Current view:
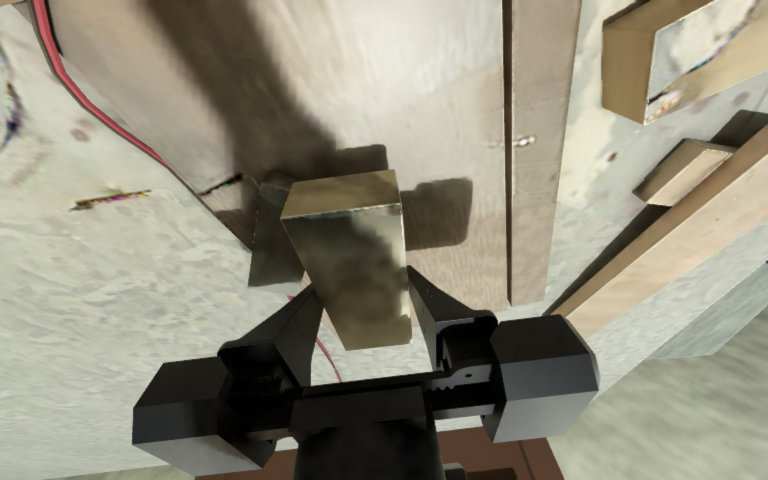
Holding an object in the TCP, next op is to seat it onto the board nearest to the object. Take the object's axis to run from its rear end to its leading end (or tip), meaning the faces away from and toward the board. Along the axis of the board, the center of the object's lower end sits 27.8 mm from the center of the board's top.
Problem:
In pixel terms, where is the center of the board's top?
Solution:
[374, 229]

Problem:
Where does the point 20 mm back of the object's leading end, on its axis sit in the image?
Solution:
[365, 282]

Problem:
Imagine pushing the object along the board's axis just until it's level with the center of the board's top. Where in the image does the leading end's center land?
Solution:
[364, 238]

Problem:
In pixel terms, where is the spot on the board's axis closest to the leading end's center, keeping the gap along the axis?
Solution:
[376, 253]

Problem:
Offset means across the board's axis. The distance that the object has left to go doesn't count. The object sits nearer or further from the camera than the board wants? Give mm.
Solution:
Further, 9 mm.

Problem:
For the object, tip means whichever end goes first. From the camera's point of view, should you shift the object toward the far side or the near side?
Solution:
The near side

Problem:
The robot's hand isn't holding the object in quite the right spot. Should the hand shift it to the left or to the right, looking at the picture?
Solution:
It should shift it to the right.

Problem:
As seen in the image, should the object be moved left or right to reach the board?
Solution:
Right

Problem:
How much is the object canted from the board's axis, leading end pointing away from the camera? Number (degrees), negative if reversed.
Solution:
-2

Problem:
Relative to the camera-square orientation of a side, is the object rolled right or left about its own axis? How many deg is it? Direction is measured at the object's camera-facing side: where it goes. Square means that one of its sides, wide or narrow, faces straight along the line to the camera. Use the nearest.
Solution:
9 degrees left

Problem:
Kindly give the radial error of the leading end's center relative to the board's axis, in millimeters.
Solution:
13
